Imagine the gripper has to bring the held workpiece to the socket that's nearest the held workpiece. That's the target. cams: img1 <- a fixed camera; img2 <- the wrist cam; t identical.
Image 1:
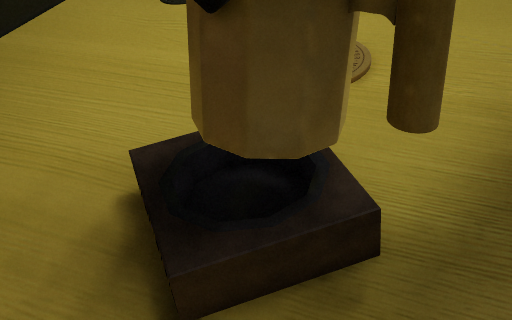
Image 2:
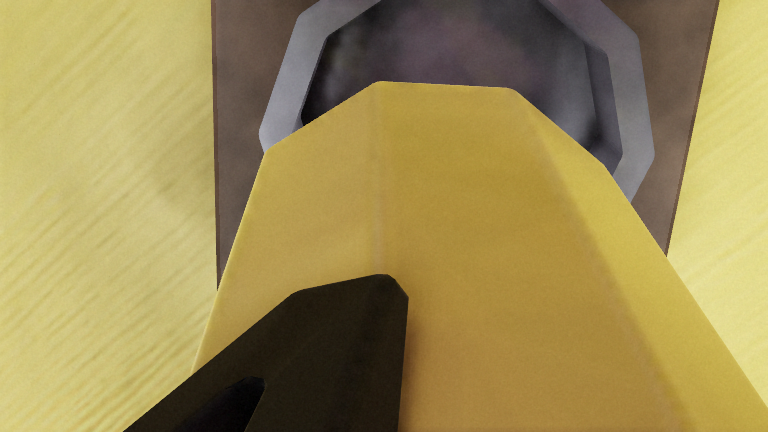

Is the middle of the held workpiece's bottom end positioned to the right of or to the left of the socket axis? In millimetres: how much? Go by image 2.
Left, 12.8 mm
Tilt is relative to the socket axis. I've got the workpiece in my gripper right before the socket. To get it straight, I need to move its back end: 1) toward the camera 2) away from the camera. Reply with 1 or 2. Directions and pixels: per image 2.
1
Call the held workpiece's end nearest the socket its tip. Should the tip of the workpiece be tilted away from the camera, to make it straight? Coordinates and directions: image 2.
Yes
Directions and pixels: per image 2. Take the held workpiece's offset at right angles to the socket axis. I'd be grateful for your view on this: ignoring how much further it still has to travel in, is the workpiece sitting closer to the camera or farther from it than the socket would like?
farther
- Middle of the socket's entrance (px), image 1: x=243, y=173
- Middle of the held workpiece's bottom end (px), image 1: x=268, y=122
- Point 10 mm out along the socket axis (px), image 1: x=241, y=159
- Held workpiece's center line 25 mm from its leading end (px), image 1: x=270, y=78
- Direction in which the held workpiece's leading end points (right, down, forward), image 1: [-0.03, 0.85, 0.52]
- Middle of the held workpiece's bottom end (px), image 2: x=425, y=257
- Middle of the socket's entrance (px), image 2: x=457, y=145
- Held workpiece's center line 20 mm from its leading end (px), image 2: x=432, y=313
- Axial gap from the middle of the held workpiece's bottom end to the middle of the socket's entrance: 34.6 mm
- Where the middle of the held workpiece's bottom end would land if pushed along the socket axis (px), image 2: x=418, y=203
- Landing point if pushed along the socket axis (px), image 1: x=274, y=173
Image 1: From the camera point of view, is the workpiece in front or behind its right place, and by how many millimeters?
In front, 4.2 mm
